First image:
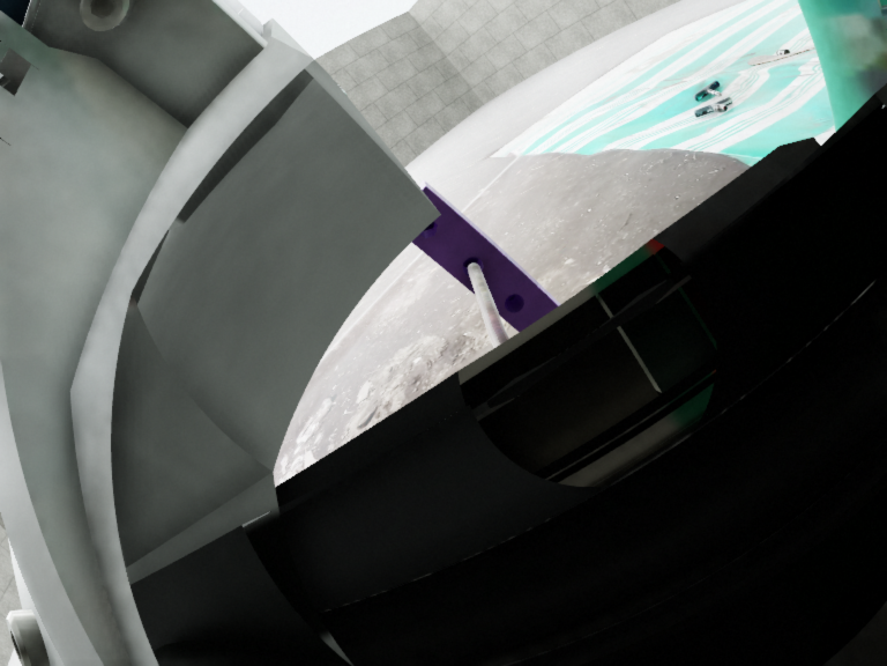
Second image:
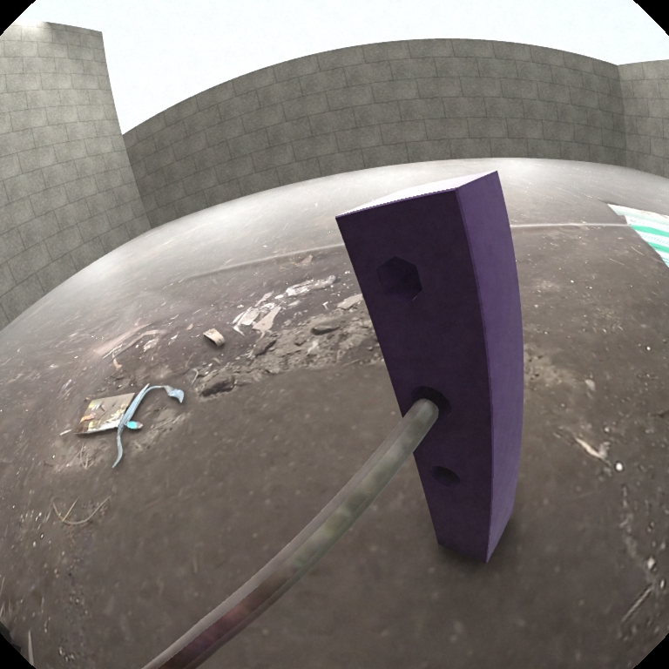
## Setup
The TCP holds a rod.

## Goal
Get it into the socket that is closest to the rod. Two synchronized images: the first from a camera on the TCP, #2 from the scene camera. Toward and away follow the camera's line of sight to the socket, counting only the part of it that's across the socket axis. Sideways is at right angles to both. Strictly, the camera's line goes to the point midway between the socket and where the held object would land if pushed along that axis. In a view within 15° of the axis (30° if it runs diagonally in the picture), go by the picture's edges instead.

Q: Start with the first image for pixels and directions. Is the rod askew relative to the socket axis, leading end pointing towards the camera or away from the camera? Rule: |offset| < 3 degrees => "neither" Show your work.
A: If it were straight, the rod would be seen about 19° from end-on
It's seen about 23° from end-on
Its rear end leans 23 - 19 = 4° away from the camera, so its leading end points towards the camera
Answer: towards
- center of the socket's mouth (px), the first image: (473, 267)
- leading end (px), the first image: (473, 267)
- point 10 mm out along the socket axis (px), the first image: (475, 272)
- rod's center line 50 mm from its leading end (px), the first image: (488, 304)
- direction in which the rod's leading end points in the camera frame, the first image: [-0.09, -0.49, 0.86]
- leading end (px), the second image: (430, 404)
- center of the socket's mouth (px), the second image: (430, 403)
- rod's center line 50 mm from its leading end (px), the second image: (303, 556)
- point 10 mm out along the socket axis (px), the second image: (412, 429)
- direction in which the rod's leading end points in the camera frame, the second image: [0.65, -0.56, 0.51]
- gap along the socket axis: 0.6 mm
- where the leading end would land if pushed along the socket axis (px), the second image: (431, 403)
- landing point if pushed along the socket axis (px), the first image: (472, 266)

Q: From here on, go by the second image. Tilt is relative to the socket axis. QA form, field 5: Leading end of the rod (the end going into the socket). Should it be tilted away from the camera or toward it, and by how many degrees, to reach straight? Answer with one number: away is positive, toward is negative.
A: 4°

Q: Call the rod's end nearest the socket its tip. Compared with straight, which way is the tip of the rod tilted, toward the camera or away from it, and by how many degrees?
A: Toward the camera, 4°
